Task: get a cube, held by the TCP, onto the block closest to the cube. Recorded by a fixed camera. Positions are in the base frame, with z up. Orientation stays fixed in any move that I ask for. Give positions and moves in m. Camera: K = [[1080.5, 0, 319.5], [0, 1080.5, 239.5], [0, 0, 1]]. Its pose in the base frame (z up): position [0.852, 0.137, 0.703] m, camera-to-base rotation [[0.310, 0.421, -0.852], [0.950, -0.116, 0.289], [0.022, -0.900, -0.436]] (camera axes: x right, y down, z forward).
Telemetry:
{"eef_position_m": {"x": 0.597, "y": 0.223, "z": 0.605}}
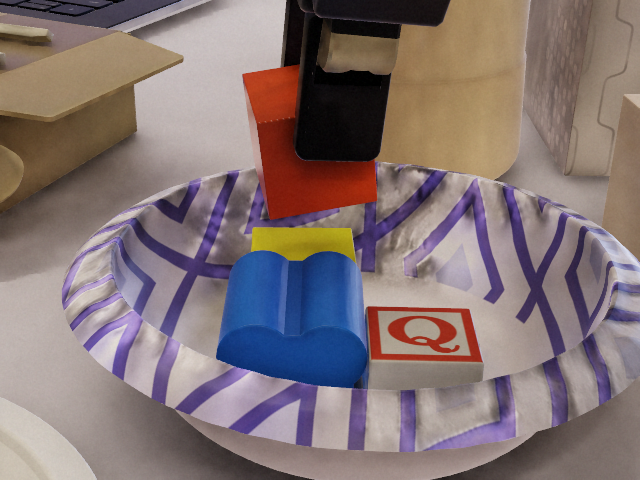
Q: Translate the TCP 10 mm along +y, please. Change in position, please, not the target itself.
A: {"x": 0.000, "y": 0.010, "z": 0.000}
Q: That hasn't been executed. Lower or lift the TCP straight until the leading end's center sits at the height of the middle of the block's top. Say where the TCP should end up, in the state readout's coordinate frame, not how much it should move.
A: {"x": 0.597, "y": 0.223, "z": 0.585}
